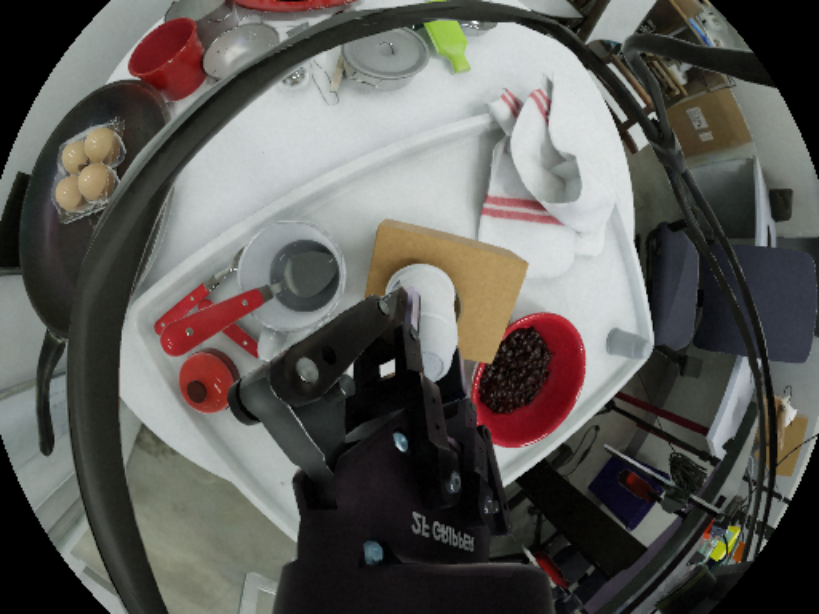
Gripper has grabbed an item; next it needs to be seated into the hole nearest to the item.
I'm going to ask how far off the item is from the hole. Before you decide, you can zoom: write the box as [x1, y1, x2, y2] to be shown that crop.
[320, 200, 520, 400]
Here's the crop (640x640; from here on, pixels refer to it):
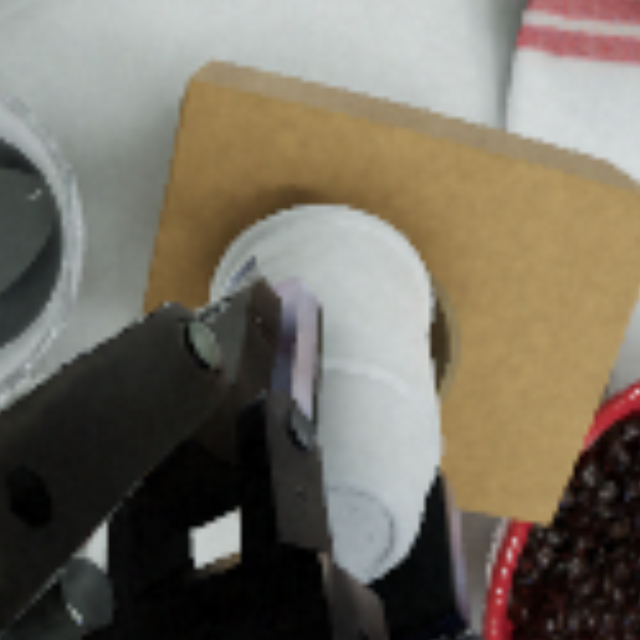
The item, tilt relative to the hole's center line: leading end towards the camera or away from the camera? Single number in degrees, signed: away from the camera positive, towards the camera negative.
-9
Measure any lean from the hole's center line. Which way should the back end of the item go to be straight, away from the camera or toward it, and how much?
Toward the camera, 9 degrees.
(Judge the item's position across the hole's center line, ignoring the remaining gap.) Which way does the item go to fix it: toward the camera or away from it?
Away from the camera, 14 mm.
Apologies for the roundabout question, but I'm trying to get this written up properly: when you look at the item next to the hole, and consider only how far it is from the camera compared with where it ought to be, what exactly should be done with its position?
Move it farther from the camera
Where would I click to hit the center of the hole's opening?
(341, 351)
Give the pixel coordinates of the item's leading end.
(321, 305)
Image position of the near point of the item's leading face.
(314, 203)
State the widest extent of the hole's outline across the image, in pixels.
218 px
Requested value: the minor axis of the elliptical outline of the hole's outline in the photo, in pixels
200 px
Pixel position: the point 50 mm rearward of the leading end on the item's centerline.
(327, 448)
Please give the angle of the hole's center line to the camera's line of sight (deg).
23°
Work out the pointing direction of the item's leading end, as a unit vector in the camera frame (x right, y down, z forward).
[0.01, -0.51, 0.86]
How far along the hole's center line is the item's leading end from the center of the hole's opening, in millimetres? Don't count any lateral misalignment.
Hard to tell at this size: about 1 to 23 mm. A closer look would settle it.
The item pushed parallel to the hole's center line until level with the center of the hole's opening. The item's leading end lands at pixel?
(320, 292)
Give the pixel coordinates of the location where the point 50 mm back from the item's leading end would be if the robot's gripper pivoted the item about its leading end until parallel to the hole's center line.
(324, 409)
